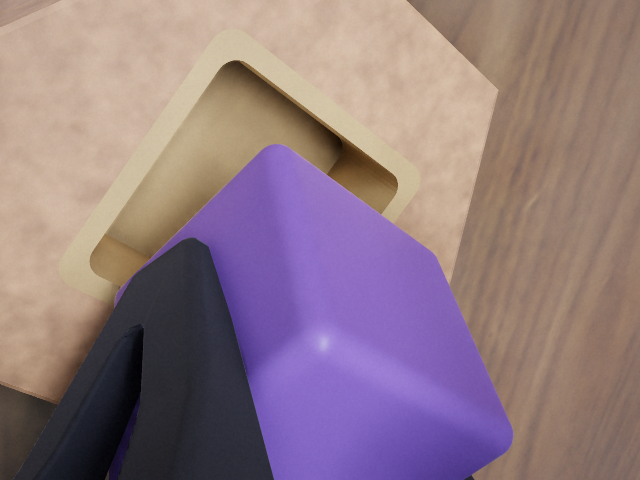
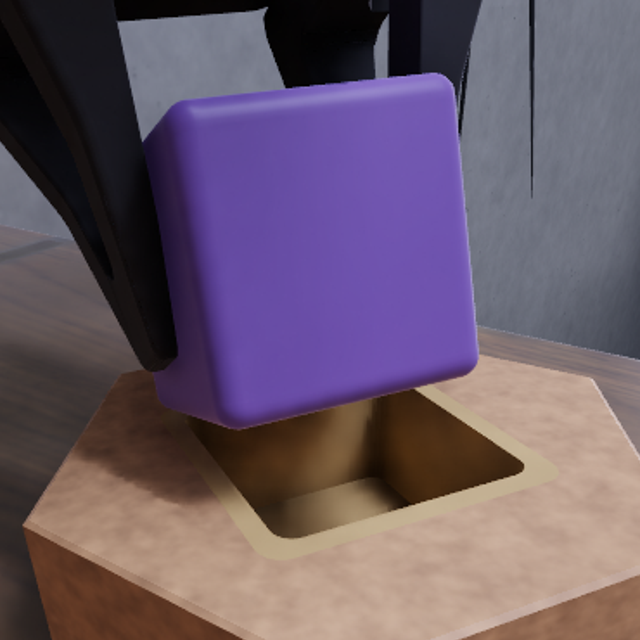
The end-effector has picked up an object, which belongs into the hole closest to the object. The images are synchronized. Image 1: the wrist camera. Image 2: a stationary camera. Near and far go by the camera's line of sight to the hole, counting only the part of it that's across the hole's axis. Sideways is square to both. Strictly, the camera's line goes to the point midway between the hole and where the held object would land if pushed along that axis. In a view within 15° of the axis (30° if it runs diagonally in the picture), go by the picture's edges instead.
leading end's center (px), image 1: x=278, y=270
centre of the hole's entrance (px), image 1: x=254, y=222
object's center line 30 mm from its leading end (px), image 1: x=307, y=410
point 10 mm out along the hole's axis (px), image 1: x=274, y=244
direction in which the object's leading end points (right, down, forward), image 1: [-0.18, -0.65, 0.74]
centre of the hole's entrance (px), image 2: x=342, y=440
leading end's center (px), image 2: x=305, y=394
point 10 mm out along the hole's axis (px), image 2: x=343, y=386
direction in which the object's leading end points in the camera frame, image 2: [0.18, 0.95, 0.26]
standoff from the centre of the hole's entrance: 8 mm
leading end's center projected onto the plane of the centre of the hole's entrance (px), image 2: x=305, y=437
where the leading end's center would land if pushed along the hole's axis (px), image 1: x=263, y=251

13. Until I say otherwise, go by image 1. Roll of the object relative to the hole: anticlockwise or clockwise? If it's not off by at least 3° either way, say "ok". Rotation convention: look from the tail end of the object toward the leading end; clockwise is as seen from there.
ok

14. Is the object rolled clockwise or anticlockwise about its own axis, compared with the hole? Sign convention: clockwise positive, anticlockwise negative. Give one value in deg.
1

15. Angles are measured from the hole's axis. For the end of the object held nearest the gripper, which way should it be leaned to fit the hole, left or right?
right

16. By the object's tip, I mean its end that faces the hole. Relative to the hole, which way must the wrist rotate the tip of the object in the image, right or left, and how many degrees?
Left, 19 degrees

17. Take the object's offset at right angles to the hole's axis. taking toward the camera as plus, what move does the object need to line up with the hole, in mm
+6 mm

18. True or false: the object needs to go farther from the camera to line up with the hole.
False

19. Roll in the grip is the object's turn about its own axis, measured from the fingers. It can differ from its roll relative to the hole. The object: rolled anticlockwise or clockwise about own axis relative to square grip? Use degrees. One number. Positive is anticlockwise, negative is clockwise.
1

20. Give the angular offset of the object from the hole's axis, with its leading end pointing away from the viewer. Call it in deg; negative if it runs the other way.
-6

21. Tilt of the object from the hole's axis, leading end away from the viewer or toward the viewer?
toward

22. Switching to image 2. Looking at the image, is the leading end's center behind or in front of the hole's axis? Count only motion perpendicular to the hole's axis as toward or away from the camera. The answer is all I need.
behind

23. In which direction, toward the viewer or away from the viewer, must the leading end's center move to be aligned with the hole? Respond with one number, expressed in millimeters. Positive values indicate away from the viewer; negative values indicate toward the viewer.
-1
